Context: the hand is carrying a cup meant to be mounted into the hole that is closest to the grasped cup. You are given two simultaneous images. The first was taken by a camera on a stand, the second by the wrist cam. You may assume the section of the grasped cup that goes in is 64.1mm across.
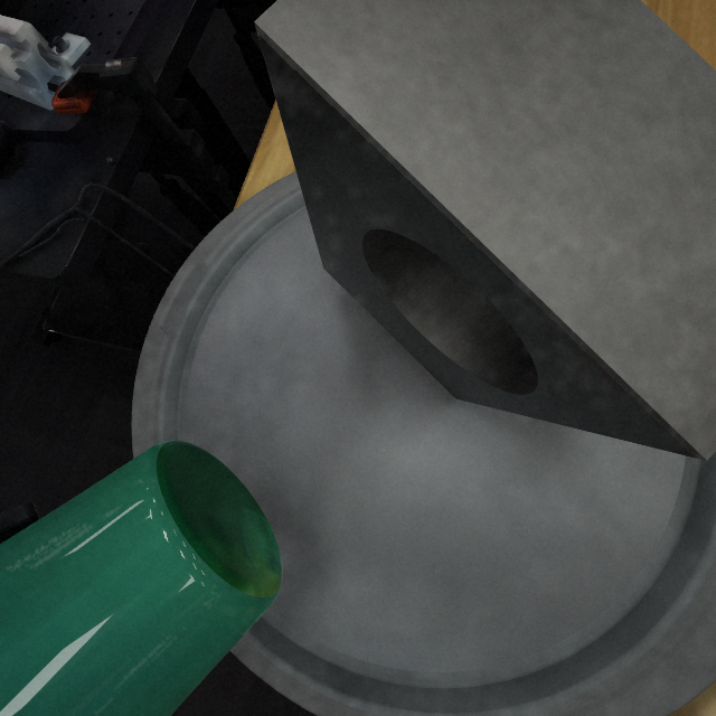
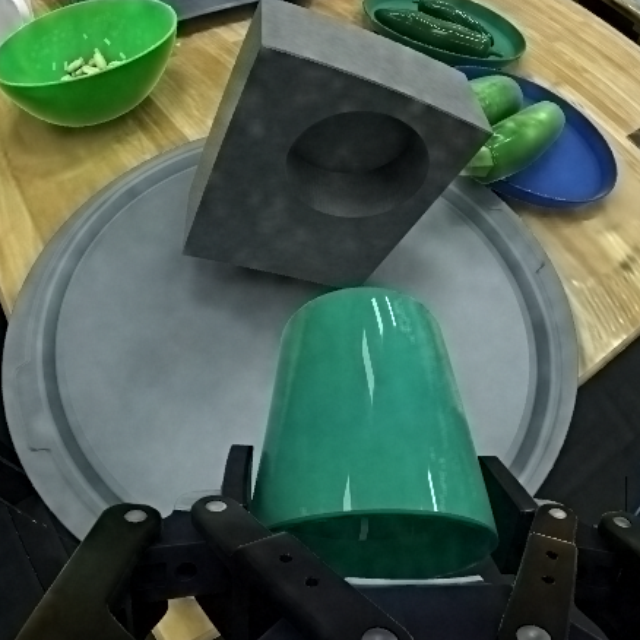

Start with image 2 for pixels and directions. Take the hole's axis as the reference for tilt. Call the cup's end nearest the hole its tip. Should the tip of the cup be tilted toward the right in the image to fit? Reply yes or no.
no

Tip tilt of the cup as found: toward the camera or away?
As found, the tip is tilted 8° away from the camera.

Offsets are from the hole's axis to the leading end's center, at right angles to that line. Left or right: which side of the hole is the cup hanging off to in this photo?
left

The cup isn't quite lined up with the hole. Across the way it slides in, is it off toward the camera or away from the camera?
away

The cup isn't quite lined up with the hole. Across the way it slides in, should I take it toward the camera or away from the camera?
toward

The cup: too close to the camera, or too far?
Too far
